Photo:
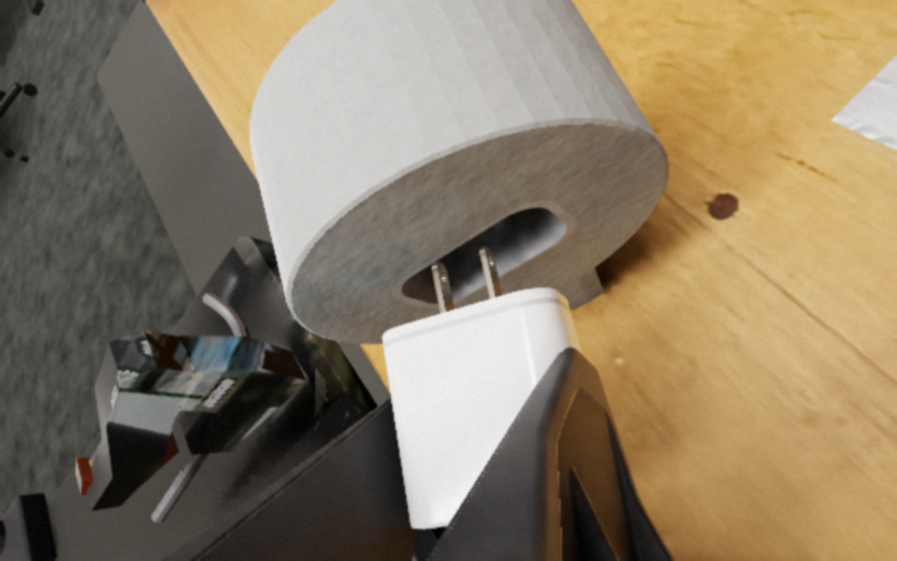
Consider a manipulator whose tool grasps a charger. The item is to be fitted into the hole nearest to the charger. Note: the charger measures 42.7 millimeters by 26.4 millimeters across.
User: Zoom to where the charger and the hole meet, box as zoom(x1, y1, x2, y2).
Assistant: zoom(220, 60, 690, 530)
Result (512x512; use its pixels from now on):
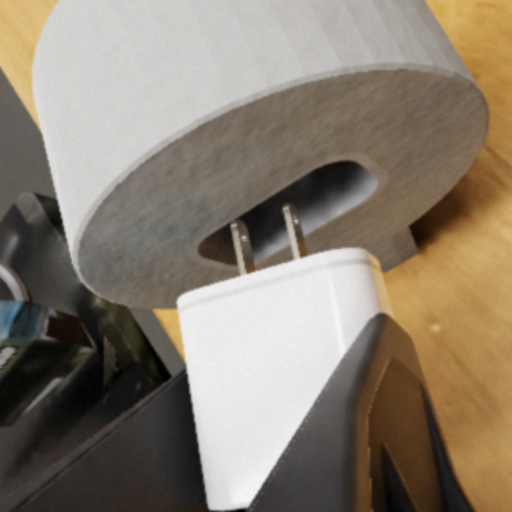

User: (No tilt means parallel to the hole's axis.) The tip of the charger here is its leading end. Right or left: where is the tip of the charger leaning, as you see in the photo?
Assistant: right

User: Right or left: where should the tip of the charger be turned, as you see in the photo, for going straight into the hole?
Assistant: left

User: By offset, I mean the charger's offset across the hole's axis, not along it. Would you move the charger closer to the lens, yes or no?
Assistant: No

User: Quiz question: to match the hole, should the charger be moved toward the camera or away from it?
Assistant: Away from it

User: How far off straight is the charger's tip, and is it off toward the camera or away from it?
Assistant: 5°, toward the camera

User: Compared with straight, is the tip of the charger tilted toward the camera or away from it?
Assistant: The tip is tilted 5° toward the camera.

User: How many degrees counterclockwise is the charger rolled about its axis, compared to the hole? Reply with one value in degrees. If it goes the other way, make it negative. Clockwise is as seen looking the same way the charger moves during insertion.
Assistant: -8

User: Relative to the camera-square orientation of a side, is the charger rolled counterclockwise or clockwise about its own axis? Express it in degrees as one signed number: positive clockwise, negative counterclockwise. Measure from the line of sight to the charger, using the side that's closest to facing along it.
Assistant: -19

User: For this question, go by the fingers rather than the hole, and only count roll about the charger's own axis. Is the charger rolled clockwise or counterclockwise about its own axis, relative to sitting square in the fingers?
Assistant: clockwise

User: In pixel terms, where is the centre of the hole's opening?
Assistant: (287, 218)

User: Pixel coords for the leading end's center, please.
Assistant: (263, 212)

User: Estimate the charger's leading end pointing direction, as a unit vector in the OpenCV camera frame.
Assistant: [-0.18, -0.94, 0.30]

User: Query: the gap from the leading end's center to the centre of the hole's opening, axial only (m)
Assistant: 0.001 m

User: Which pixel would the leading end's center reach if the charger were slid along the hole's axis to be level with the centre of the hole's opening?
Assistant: (261, 207)

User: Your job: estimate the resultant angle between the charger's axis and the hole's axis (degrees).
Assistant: 11 deg
